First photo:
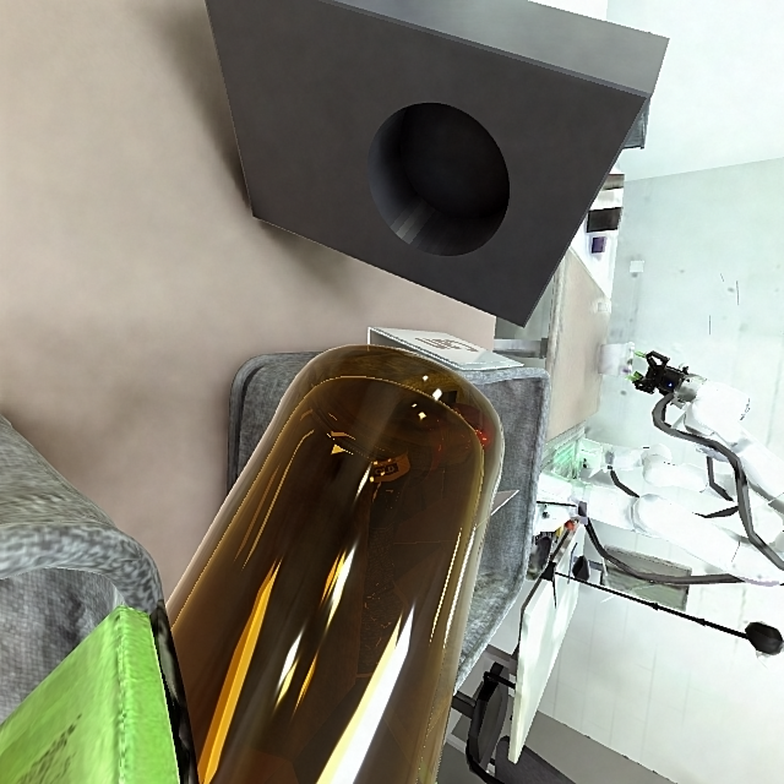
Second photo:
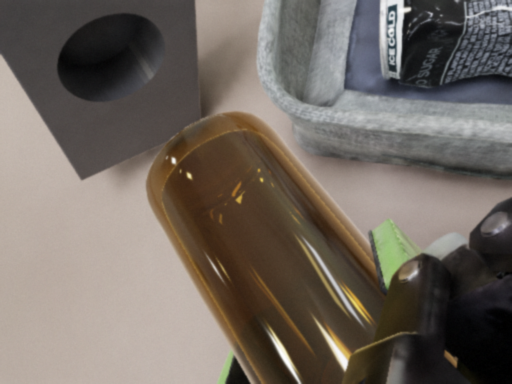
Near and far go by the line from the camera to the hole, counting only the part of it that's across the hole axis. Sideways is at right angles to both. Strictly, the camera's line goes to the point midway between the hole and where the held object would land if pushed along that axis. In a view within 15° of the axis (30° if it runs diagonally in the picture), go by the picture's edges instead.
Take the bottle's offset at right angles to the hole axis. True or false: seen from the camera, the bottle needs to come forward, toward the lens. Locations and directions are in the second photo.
False
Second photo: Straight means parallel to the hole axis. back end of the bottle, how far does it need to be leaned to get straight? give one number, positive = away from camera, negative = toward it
+7°
